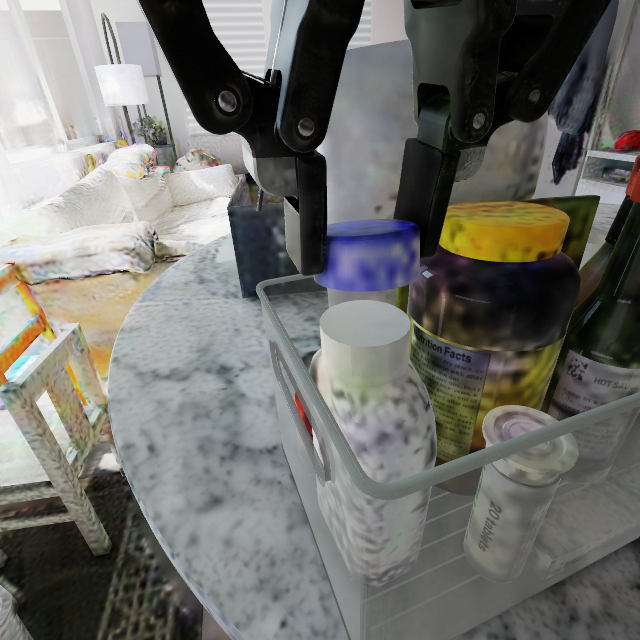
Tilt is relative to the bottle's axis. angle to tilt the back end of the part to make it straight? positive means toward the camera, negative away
+7°
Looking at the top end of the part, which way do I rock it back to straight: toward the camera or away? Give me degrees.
Toward the camera, 7°
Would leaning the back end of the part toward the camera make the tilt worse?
No
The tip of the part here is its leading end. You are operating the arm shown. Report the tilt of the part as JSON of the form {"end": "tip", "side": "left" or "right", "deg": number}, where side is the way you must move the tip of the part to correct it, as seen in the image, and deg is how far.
{"end": "tip", "side": "left", "deg": 3}
